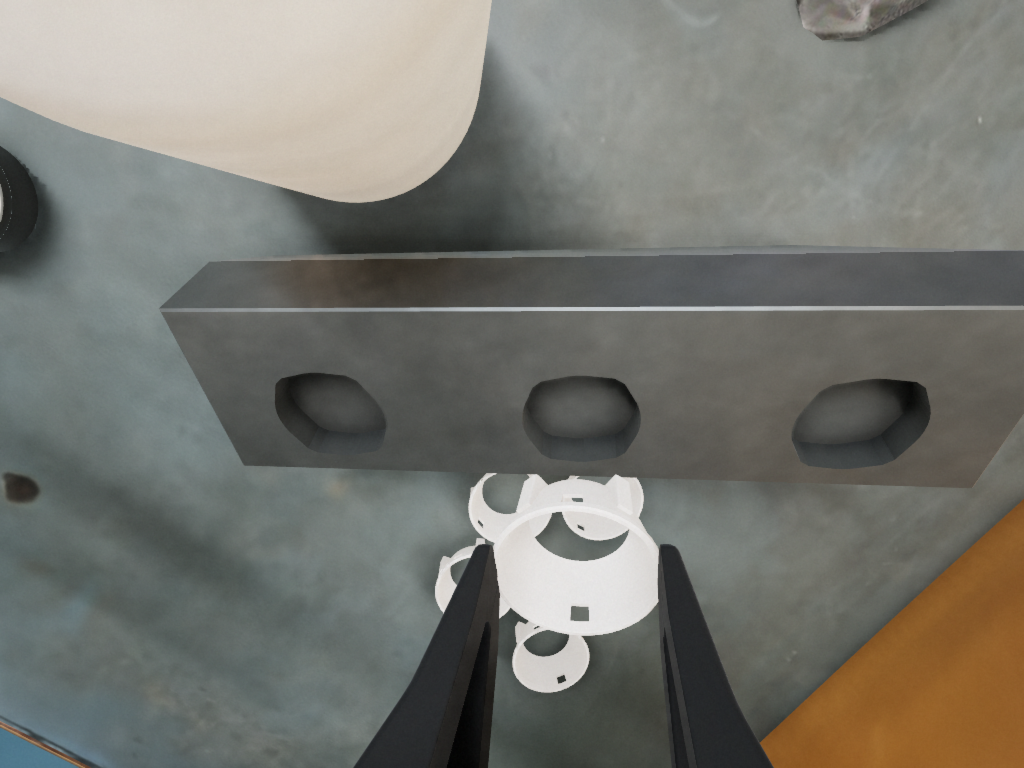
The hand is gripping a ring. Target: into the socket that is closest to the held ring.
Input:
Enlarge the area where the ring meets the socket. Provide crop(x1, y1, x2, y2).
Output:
crop(390, 260, 780, 650)
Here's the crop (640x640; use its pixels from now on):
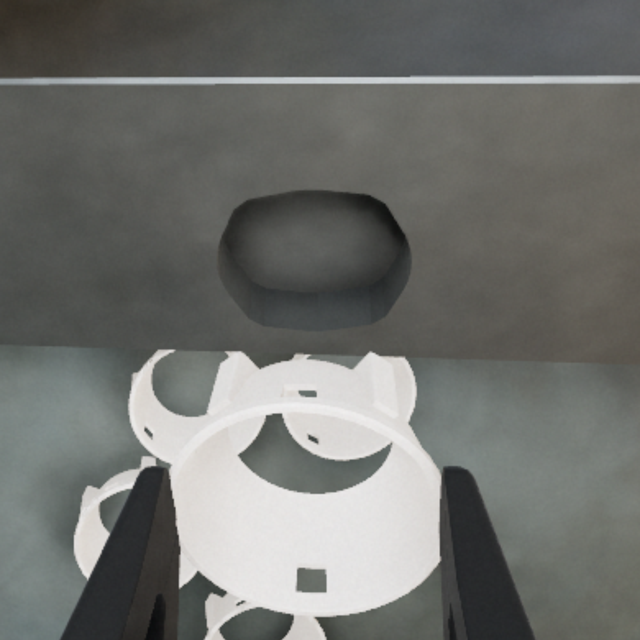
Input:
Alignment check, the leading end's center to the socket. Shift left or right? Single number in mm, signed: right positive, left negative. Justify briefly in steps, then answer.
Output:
Leading end at (309, 432), socket at (312, 265)
Gap along the axis ≈ 36.6 mm
Pushed straight in, it lands at (310, 266)
Its miss has a component of 2.1 px left
Scale that way ≈ 5.52 px/mm
Offset = 2.1 / 5.52 = 0.4 mm
Answer: +0.4
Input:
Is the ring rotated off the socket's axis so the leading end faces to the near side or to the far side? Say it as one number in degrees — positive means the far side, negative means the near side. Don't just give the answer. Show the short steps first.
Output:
If it were straight, the ring would be seen about 53° from end-on
It's seen about 41° from end-on
Its back end leans 53 - 41 = 12° to the near side, so its leading end points to the far side
Answer: +12
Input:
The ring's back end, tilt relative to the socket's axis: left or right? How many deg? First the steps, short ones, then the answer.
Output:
Leading end at (309, 432)
10 mm back along its center line: (306, 479)
If it were straight, that would be at (309, 489)
The difference has a component of 2.4 px left
At about 7.04 px/mm, that's 2.4 / 7.04 = 0.3 mm
Its back end leans asin(0.3 / 10) = 2° that way, so its leading end points right
Answer: 2° left
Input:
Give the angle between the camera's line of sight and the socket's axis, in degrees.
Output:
43
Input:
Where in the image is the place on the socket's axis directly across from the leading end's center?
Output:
(312, 431)
